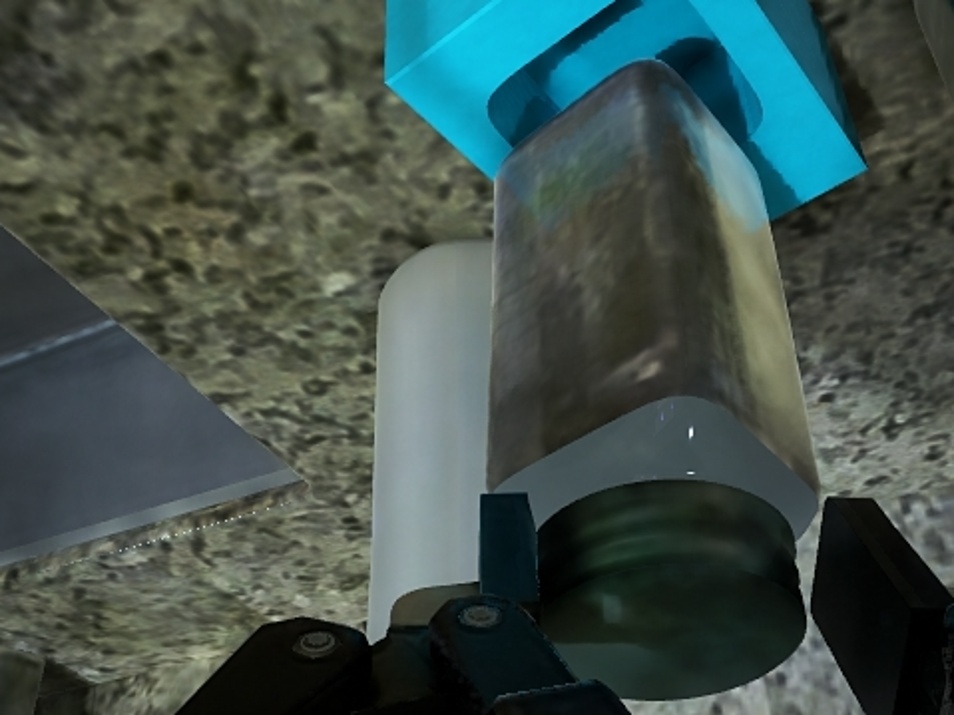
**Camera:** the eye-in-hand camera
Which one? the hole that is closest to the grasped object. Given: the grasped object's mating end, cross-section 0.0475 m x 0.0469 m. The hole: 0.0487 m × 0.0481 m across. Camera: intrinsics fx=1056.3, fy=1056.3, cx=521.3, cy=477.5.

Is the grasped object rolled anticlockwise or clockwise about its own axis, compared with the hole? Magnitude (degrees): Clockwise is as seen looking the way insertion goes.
3° anticlockwise
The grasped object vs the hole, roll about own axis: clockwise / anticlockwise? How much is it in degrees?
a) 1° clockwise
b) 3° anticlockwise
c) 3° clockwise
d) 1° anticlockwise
b
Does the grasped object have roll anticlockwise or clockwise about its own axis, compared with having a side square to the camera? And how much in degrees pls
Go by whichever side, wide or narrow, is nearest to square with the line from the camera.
31° anticlockwise
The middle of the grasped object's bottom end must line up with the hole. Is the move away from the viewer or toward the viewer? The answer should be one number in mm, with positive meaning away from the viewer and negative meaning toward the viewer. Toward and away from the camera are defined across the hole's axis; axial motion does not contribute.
-11
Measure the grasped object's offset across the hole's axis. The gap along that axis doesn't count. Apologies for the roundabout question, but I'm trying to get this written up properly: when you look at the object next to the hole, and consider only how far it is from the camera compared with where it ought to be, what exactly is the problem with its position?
It's too far from the camera
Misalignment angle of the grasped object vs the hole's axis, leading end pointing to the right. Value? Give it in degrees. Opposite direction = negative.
+1
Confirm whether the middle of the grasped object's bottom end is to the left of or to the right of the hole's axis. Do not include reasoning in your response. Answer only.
Left
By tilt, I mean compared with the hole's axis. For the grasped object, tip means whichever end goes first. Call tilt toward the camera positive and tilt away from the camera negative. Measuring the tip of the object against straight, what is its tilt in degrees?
-6°
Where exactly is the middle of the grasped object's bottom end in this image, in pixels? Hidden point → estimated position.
(626, 173)
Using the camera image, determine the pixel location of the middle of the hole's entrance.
(626, 114)
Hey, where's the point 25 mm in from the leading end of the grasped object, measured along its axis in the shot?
(635, 247)
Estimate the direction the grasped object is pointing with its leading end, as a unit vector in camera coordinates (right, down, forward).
[-0.01, -0.79, 0.61]
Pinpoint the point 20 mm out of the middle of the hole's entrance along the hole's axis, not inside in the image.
(636, 179)
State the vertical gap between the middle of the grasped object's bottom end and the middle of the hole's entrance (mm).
6
